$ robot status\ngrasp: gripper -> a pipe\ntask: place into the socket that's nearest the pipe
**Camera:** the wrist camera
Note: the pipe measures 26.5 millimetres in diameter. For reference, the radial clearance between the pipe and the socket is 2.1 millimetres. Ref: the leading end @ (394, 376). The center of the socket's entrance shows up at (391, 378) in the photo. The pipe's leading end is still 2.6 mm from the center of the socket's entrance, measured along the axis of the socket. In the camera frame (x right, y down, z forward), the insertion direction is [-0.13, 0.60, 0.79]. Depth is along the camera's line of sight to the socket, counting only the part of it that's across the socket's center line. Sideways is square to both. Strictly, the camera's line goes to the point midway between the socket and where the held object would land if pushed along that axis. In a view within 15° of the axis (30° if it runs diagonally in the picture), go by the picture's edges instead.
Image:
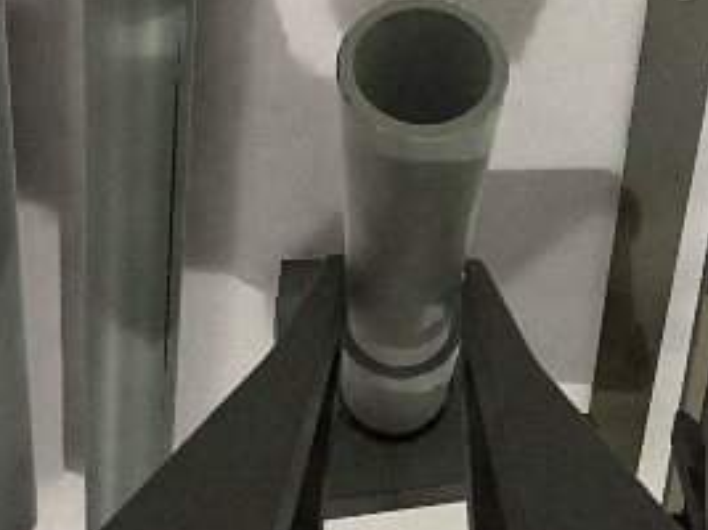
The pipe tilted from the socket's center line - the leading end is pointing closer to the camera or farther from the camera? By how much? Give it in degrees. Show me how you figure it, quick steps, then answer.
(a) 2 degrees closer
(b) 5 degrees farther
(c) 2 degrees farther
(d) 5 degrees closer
Leading end at (394, 376)
50 mm back along its center line: (400, 309)
If it were straight, that would be at (426, 296)
The difference has a component of 21.3 px closer to the camera
At about 4.66 px/mm, that's 21.3 / 4.66 = 4.6 mm
Its rear end leans asin(4.6 / 50) = 5° that way, so its leading end points farther from the camera
So: b
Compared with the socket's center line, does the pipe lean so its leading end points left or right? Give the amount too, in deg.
4 degrees right
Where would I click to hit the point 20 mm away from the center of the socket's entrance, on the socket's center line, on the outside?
(402, 351)
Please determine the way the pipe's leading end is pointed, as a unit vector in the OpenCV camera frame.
[-0.03, 0.55, 0.83]
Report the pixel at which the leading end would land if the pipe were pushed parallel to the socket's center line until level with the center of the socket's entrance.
(393, 380)
